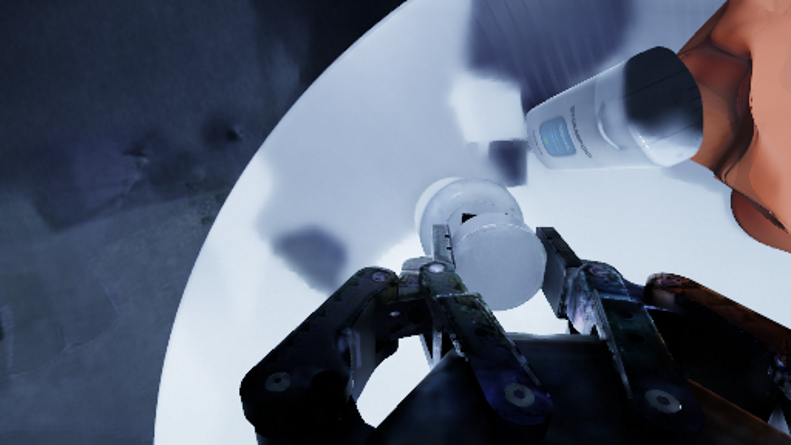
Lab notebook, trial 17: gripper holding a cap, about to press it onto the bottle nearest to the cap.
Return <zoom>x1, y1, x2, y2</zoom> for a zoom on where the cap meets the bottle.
<zoom>420, 130, 580, 290</zoom>
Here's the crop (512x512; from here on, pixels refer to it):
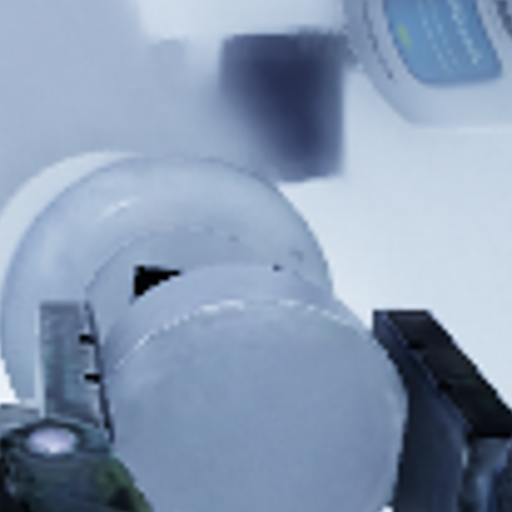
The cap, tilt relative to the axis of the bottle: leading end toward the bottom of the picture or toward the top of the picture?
Up
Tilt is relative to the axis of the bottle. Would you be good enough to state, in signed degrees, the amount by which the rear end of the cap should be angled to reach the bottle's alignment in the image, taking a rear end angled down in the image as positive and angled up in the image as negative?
-15°
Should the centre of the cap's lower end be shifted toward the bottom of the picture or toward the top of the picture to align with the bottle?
Up
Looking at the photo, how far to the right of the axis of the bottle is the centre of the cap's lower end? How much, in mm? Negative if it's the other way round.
+0.8
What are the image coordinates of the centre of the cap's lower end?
(226, 388)
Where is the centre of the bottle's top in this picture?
(198, 343)
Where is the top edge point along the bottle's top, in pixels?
(201, 233)
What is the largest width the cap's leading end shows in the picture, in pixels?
275 px
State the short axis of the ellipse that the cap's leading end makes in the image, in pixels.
237 px
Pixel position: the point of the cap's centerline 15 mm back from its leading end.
(246, 441)
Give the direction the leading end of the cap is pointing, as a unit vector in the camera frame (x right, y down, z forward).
[0.06, -0.37, 0.93]
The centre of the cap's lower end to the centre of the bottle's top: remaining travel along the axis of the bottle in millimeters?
Unclear from this far: about 8 to 27 mm. A closer look would help.
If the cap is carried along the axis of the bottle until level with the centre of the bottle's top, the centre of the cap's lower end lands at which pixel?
(203, 370)
